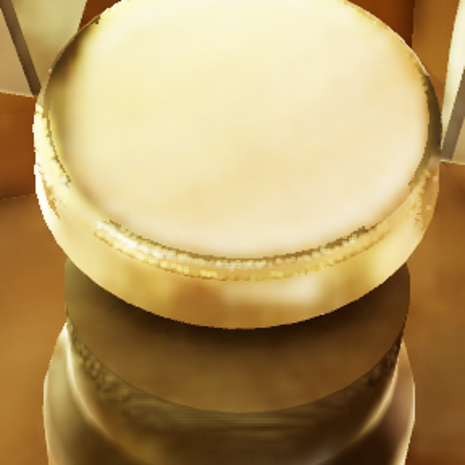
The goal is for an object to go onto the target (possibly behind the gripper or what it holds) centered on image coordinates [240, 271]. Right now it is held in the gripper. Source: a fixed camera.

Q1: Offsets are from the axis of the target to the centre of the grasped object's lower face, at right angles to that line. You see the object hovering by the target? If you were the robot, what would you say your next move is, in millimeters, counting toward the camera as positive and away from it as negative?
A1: +12 mm
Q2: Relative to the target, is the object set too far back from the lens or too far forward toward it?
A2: Too far back from the lens, 12 mm.
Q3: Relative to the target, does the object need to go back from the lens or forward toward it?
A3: Forward toward the lens, 12 mm.
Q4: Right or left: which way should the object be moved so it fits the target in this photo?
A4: right
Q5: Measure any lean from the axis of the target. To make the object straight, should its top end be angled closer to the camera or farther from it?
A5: It should be angled farther from the camera.
